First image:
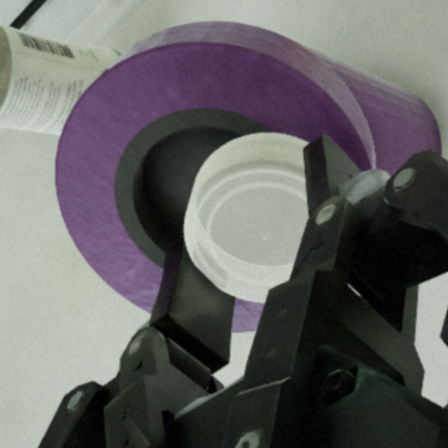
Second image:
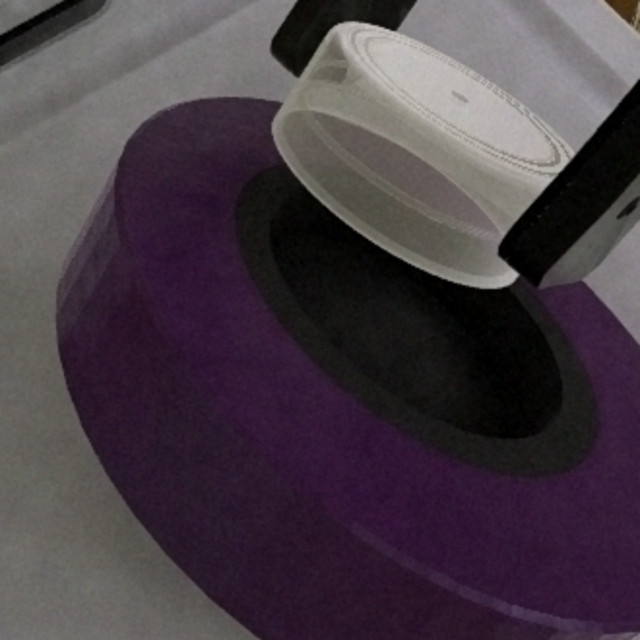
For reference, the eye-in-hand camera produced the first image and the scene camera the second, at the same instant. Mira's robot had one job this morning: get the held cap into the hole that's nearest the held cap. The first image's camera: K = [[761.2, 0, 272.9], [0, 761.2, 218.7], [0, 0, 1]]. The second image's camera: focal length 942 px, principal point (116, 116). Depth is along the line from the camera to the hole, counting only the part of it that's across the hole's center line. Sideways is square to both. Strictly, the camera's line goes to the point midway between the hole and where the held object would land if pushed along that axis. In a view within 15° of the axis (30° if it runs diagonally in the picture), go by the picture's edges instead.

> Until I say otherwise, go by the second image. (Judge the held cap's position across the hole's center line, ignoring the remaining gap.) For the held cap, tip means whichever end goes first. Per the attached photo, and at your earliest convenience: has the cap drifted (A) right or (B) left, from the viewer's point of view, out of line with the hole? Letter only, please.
B
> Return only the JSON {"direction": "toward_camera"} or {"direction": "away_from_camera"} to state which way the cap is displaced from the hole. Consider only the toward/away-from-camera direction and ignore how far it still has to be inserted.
{"direction": "away_from_camera"}
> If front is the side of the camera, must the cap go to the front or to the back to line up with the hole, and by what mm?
To the front, 13.6 mm.
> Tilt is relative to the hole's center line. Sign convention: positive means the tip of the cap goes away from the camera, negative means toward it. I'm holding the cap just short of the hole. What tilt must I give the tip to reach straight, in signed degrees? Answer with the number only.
4.3
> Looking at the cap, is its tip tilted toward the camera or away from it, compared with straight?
toward
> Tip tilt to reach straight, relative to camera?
4.3° away from the camera.
